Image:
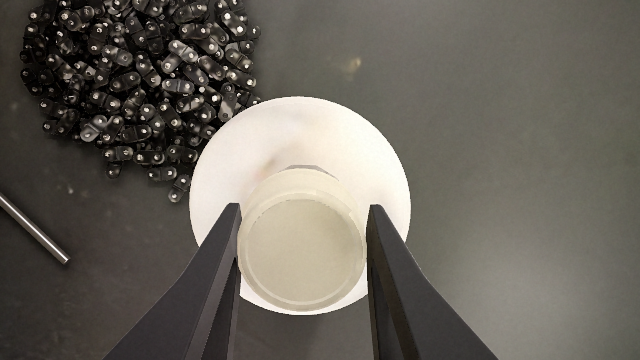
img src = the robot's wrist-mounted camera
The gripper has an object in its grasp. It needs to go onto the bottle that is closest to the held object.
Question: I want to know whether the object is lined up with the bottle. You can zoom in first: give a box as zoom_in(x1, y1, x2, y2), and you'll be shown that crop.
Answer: zoom_in(190, 110, 390, 310)
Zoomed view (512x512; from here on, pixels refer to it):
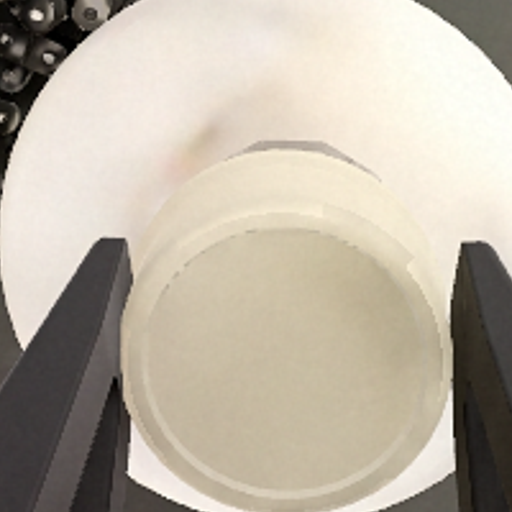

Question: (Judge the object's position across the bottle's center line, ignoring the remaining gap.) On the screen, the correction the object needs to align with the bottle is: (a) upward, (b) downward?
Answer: (a) upward

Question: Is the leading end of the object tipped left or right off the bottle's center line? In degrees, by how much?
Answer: 0°

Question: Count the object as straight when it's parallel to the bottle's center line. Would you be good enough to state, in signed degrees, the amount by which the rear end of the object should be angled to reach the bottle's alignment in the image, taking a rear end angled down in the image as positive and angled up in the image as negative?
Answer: -11°

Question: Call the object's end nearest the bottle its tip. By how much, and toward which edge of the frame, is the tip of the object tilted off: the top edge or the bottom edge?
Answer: 11° toward the top edge
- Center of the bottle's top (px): (289, 257)
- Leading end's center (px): (287, 299)
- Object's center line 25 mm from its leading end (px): (284, 366)
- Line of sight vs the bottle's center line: 4°
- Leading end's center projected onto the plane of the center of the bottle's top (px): (287, 295)
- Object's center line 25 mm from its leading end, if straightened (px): (286, 323)
